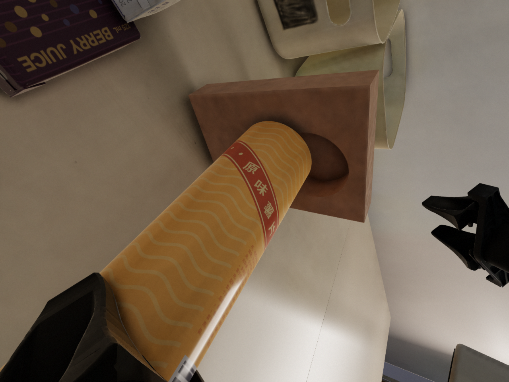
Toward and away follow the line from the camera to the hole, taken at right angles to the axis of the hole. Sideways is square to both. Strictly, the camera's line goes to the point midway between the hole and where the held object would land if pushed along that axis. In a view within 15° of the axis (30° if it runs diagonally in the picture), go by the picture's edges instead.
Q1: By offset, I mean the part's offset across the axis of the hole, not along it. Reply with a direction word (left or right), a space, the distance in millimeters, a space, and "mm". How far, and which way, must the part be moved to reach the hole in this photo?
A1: right 30 mm
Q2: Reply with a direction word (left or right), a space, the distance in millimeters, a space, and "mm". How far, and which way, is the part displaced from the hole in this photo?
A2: left 30 mm
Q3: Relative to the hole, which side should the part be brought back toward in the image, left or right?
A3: Right
